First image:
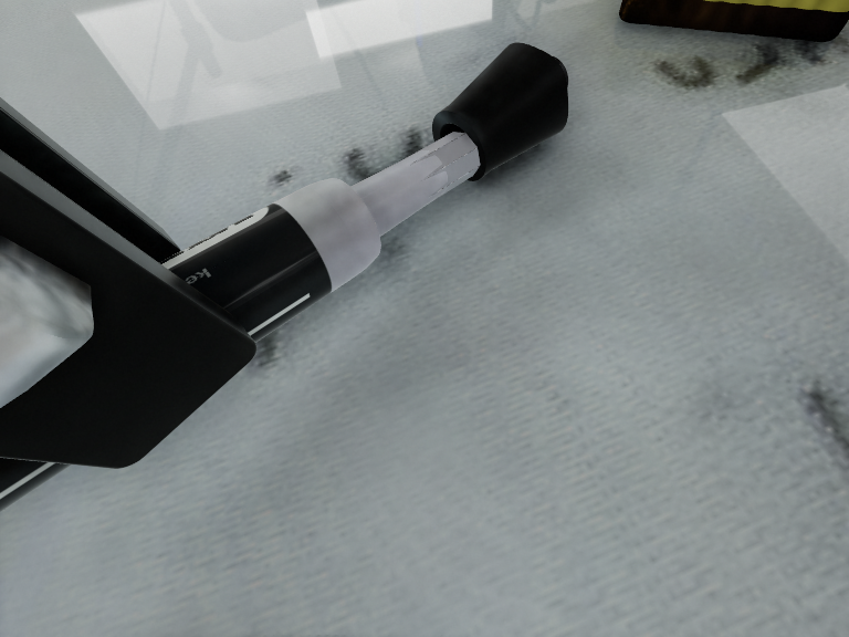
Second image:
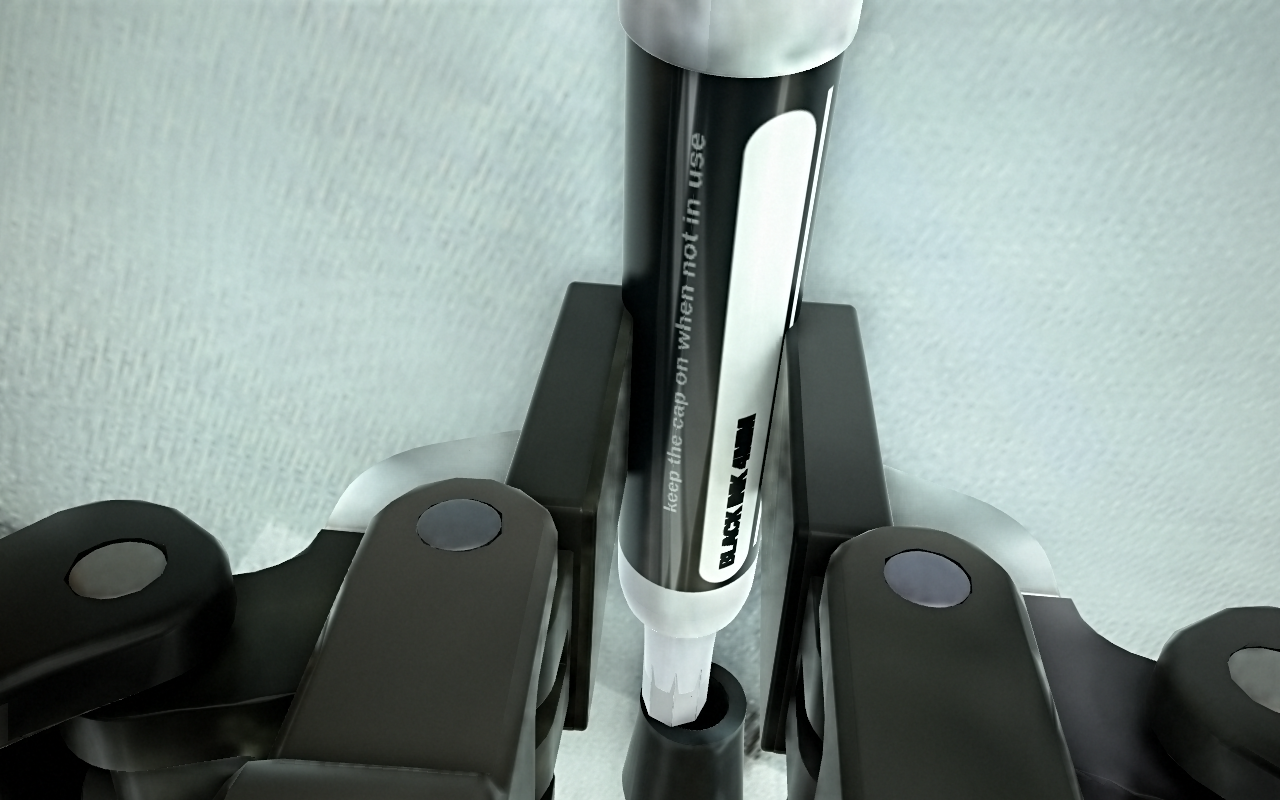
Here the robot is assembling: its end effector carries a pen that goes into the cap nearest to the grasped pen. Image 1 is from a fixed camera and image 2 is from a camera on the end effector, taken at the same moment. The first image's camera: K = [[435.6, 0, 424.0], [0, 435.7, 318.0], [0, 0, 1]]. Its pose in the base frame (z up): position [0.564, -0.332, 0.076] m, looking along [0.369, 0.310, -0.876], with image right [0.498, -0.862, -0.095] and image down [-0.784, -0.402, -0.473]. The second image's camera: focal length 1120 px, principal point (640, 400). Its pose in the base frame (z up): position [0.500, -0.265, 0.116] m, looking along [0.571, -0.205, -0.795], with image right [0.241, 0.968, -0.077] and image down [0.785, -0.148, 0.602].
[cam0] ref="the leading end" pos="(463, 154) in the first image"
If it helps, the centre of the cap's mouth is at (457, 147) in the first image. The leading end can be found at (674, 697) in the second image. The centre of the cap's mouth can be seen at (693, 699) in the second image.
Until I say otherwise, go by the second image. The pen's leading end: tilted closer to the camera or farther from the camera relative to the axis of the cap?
Farther

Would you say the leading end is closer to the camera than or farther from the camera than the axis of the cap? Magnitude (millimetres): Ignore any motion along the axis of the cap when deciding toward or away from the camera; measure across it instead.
1 mm closer

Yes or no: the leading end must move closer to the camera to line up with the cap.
No

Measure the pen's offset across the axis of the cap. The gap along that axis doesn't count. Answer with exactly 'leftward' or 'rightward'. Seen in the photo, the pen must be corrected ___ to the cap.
rightward
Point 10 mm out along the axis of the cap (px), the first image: (421, 175)
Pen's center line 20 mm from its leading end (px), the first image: (386, 199)
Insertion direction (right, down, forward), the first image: [0.73, -0.64, 0.26]
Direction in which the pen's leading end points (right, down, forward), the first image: [0.72, -0.56, 0.40]
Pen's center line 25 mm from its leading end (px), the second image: (683, 597)
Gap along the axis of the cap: 1 mm
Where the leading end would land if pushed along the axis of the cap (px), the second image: (673, 703)
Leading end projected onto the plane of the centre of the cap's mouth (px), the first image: (467, 150)

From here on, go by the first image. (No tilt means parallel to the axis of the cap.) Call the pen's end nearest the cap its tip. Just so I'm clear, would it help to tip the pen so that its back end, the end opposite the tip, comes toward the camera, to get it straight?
No
